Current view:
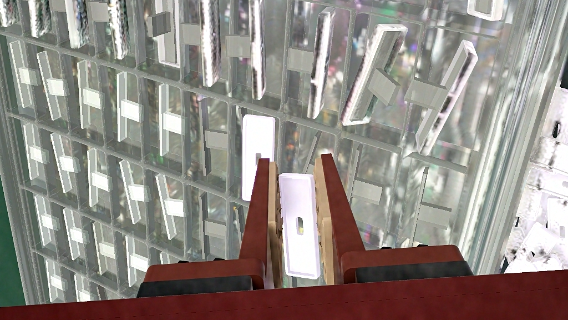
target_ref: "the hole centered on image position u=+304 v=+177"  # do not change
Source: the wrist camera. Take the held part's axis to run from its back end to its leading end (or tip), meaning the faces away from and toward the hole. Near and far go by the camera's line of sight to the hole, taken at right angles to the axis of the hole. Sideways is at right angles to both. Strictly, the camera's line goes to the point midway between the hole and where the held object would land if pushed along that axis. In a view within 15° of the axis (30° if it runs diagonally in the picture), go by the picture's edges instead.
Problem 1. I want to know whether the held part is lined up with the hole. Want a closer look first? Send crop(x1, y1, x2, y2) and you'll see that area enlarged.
crop(180, 40, 450, 310)
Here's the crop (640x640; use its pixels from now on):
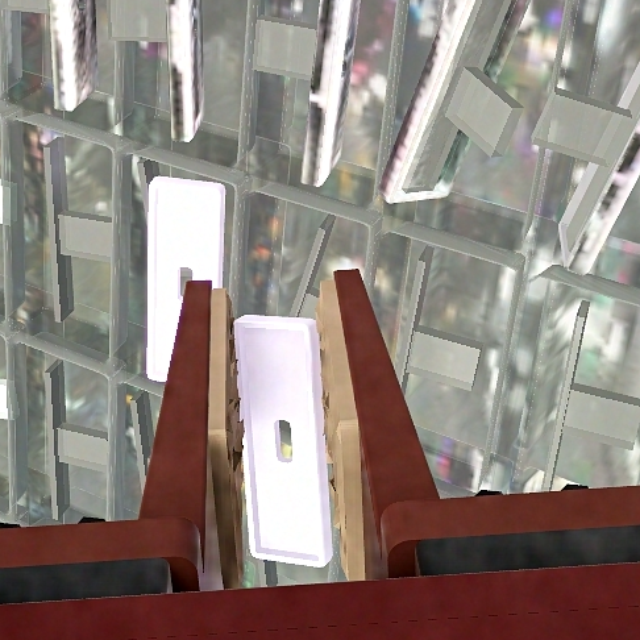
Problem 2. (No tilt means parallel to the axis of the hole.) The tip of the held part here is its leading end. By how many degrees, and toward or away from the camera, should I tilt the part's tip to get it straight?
10 degrees, toward the camera.
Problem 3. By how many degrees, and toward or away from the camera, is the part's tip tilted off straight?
10 degrees, away from the camera.
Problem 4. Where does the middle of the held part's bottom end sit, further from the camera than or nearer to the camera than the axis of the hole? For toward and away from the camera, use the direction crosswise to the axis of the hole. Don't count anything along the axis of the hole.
Nearer
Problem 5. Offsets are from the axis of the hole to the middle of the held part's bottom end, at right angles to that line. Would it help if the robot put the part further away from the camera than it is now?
Yes
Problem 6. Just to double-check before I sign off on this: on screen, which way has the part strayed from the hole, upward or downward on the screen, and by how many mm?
Downward, 11.5 mm
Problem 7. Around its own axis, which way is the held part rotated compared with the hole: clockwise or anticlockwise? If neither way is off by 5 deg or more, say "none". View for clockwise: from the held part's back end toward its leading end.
Anticlockwise
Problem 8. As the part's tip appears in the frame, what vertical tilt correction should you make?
Tip tilted up
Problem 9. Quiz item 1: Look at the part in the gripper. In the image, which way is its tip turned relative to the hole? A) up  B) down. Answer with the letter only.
B
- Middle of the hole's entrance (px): [294, 325]
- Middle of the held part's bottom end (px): [288, 437]
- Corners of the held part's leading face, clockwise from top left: [241, 313], [319, 317], [334, 559], [259, 549]
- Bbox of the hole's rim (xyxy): [228, 188, 369, 455]
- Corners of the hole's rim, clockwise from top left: [244, 188], [369, 226], [342, 455], [228, 412]
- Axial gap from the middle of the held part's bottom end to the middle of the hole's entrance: 22.5 mm
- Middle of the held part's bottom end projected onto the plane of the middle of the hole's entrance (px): [357, 368]
